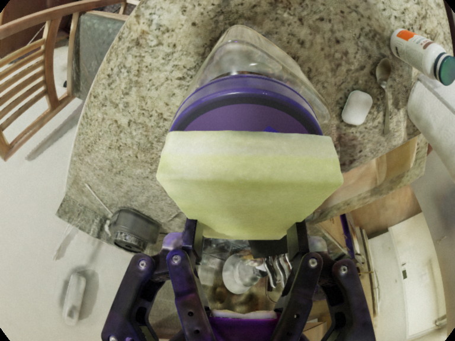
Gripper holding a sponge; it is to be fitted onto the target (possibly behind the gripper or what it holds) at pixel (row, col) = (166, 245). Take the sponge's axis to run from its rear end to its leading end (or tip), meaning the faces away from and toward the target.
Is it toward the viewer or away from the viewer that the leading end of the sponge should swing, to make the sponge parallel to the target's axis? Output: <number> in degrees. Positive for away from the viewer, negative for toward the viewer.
11

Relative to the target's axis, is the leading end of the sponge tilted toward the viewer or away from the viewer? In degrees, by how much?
Toward, 11 degrees

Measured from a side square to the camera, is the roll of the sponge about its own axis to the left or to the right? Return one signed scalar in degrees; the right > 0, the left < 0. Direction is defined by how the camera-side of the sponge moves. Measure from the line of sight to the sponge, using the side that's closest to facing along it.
2

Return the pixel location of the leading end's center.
(245, 191)

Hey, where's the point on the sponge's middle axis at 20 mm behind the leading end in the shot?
(245, 222)

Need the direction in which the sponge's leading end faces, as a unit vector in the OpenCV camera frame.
[0.06, -0.86, 0.50]

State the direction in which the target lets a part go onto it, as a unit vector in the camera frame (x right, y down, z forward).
[0.07, -0.75, 0.65]

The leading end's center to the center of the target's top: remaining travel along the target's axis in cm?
1.99 cm

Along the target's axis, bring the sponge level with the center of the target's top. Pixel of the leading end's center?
(246, 168)
